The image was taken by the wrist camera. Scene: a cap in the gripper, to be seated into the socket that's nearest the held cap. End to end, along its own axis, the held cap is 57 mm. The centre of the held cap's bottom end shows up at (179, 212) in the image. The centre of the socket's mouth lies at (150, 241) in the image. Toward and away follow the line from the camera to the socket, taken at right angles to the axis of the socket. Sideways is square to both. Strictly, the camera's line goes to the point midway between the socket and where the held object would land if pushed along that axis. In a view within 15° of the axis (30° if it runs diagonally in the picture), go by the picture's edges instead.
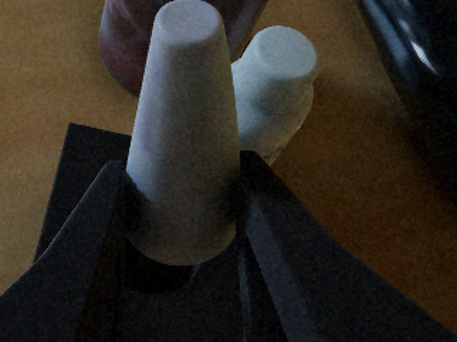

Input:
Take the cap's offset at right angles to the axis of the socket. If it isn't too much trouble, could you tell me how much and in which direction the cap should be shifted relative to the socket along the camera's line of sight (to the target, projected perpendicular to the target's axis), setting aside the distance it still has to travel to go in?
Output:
0.9 mm away from the camera
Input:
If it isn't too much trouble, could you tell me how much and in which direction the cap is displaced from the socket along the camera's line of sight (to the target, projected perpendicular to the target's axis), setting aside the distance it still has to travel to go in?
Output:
0.9 mm toward the camera
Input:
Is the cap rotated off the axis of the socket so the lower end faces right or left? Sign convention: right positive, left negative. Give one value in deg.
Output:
11
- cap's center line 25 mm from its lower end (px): (182, 146)
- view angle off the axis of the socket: 24 degrees
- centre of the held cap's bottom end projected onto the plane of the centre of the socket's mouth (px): (158, 250)
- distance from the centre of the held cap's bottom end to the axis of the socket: 2.5 mm
